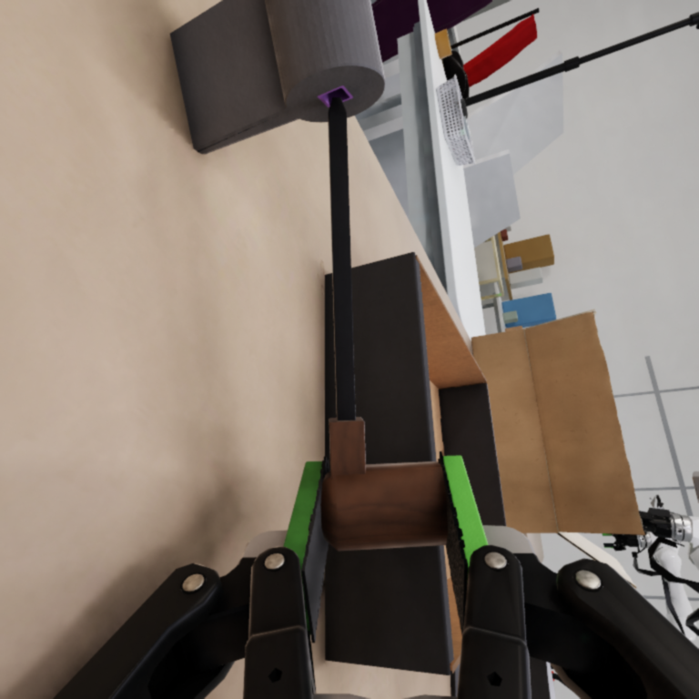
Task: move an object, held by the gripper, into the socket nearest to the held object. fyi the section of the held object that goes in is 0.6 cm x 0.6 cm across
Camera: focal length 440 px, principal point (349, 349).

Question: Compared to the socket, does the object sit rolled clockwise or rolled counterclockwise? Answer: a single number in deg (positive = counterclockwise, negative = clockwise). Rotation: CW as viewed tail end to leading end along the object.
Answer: -25
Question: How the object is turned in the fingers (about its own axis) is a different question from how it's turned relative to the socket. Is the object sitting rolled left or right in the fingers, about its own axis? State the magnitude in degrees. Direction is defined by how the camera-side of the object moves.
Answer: right, 8°
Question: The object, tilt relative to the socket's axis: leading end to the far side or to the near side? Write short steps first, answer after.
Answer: If it were straight, the object would be seen about 63° from end-on
It's seen about 59° from end-on
Its tail end leans 63 - 59 = 4° to the near side, so its leading end points to the far side
Answer: far side
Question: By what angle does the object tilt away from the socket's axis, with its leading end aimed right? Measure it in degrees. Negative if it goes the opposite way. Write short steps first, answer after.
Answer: Leading end at (336, 99)
50 mm back along its center line: (341, 248)
If it were straight, that would be at (364, 248)
The difference has a component of 23.2 px left
At about 3.0 px/mm, that's 23.2 / 3.0 = 7.7 mm
Its tail end leans asin(7.7 / 50) = 9° that way, so its leading end points right
Answer: +9
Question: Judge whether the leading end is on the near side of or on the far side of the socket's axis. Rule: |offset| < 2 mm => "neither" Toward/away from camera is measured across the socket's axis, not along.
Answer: neither
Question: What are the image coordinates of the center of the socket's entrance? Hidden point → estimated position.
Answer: (335, 97)
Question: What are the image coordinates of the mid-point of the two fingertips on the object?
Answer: (383, 485)
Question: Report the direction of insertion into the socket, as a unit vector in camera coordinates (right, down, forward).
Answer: [-0.19, -0.98, -0.04]
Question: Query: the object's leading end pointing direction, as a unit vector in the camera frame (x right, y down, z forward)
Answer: [-0.03, -1.00, 0.03]
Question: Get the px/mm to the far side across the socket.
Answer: 1.6
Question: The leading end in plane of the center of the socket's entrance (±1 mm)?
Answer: yes
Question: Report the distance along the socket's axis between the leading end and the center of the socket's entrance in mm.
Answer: 0.6 mm
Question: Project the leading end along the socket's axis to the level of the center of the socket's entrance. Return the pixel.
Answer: (336, 97)
